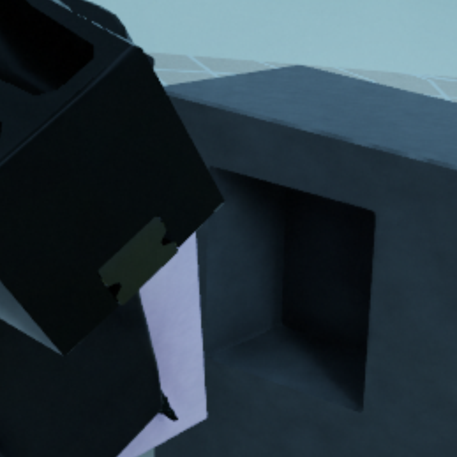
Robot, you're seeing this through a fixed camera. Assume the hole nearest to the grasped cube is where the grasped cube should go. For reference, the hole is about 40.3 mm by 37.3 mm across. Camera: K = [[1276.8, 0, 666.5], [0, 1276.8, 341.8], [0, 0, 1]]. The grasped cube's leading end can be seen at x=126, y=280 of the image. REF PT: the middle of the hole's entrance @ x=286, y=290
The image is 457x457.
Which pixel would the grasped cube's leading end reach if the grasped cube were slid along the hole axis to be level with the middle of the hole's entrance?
x=269, y=232
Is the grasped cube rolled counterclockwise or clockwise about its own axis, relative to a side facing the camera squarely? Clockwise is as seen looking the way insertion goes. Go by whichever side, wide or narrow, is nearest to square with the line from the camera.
Clockwise
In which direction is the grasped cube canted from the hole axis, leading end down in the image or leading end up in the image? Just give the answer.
Up
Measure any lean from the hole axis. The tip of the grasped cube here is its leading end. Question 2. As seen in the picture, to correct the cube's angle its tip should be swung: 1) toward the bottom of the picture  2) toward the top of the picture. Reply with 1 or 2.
1
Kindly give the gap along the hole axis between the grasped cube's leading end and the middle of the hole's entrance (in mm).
36.0 mm
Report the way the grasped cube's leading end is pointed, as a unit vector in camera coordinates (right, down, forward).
[0.50, -0.38, 0.78]
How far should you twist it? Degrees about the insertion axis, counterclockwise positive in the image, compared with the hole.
+4
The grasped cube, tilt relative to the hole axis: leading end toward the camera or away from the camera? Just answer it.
Toward
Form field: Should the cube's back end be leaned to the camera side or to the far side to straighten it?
The back end should be leaned 10° to the camera side.
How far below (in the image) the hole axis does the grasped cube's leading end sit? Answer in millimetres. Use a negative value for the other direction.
-11.0
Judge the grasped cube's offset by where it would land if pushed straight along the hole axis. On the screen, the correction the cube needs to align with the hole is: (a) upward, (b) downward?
(b) downward
